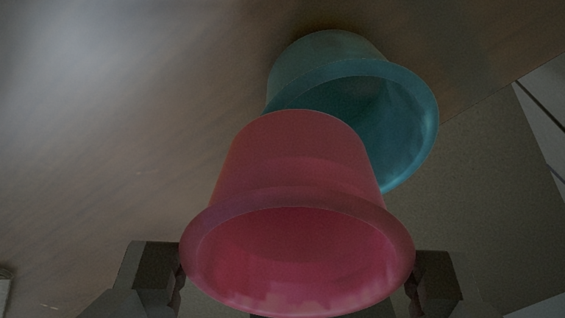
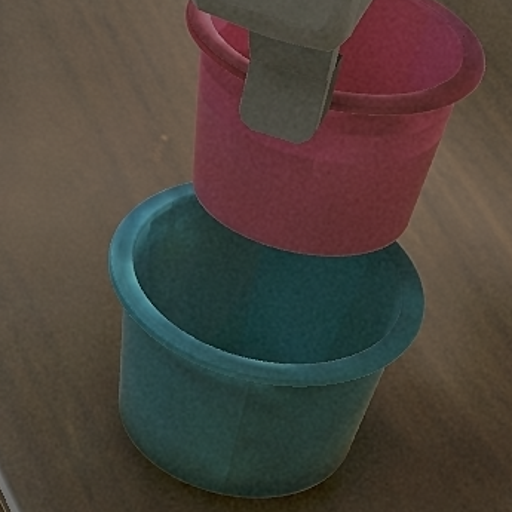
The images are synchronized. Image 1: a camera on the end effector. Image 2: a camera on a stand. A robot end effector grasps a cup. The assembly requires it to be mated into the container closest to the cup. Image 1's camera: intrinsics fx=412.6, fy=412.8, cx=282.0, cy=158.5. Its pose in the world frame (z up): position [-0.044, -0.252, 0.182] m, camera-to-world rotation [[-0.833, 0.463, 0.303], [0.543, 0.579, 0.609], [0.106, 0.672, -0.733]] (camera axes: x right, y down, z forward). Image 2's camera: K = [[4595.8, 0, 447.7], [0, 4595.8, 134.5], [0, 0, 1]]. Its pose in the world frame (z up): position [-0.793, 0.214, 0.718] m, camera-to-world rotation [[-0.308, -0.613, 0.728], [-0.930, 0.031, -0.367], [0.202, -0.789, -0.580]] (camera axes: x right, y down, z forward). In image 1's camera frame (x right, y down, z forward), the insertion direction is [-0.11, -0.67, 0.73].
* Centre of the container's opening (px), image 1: (346, 146)
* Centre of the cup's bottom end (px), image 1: (296, 161)
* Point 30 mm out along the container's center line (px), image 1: (366, 203)
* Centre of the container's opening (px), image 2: (269, 273)
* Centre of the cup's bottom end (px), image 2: (300, 201)
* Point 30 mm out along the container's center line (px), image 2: (292, 172)
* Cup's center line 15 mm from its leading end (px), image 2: (312, 146)
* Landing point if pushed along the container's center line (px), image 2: (294, 224)
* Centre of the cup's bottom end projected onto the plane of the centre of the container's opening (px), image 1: (294, 149)
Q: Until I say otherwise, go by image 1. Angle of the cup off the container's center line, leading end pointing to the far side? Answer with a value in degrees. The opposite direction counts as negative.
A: 0.0
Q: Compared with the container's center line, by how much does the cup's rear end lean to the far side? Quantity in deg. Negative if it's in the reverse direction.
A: 0.0
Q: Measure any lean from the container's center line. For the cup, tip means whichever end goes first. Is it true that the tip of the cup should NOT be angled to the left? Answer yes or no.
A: no
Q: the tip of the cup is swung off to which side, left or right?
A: right
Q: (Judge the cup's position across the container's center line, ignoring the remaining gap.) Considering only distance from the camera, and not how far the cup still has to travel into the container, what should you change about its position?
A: Move it farther from the camera
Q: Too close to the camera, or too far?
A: Too close.
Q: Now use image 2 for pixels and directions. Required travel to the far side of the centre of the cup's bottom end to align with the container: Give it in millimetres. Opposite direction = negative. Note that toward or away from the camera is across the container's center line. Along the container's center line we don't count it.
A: -20.8
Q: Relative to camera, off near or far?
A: Far
